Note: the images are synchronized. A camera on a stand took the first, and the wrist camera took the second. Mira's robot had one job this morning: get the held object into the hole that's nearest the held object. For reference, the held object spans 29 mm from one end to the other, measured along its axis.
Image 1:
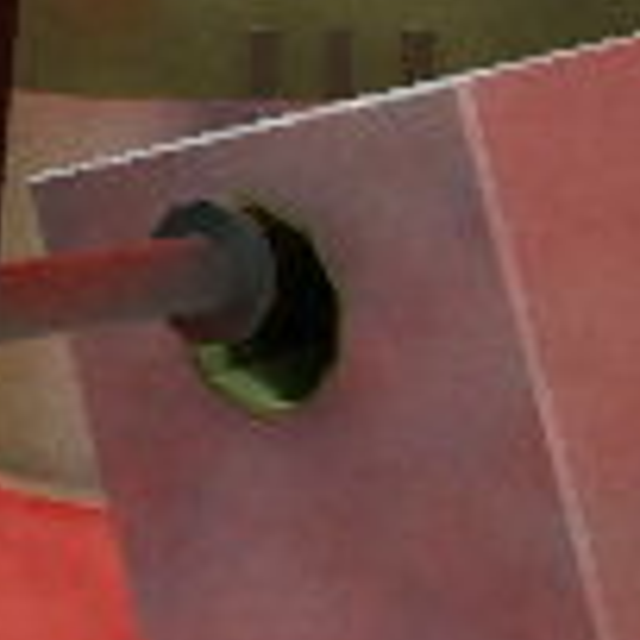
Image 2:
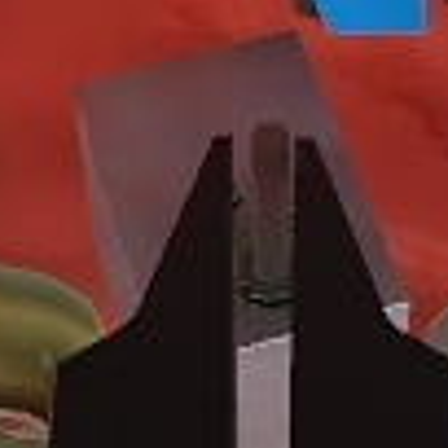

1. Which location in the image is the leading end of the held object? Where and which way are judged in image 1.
(237, 267)
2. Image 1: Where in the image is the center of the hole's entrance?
(257, 307)
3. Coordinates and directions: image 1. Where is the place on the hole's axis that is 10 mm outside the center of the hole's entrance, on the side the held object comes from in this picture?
(107, 351)
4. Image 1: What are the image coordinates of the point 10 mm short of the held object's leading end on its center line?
(86, 291)
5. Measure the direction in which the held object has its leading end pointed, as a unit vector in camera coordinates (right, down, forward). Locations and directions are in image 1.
[0.75, -0.02, 0.66]
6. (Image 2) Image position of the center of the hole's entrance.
(272, 268)
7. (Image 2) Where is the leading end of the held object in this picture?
(270, 279)
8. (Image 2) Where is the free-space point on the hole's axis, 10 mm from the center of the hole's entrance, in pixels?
(273, 217)
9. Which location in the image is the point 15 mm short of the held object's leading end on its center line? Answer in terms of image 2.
(270, 210)
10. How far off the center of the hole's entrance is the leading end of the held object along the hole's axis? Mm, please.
1.7 mm
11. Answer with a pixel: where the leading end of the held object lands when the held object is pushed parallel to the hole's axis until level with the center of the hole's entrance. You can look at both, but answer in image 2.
(270, 287)
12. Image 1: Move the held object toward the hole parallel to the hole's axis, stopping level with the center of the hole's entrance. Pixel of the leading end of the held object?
(262, 260)
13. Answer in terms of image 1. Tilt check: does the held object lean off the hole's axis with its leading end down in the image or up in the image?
Down
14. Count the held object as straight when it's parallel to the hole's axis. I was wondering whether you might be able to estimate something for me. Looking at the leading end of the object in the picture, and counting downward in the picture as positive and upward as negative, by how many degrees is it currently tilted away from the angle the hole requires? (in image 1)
+4.0°
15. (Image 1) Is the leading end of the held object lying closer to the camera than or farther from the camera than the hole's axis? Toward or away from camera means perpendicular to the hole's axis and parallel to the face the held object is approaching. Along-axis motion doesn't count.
Closer
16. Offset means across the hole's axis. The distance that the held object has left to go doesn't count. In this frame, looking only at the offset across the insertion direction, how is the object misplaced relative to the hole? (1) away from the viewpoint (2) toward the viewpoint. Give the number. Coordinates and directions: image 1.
2
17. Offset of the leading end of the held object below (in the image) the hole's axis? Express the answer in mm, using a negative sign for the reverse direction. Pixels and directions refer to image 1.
-1.9
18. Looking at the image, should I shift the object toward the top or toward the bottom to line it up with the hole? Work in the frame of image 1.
Shift it toward the bottom of the image.
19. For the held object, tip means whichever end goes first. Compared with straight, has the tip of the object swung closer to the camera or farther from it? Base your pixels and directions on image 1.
farther
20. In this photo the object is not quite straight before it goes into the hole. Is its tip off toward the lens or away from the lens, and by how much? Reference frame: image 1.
Away from the lens, 2.2°
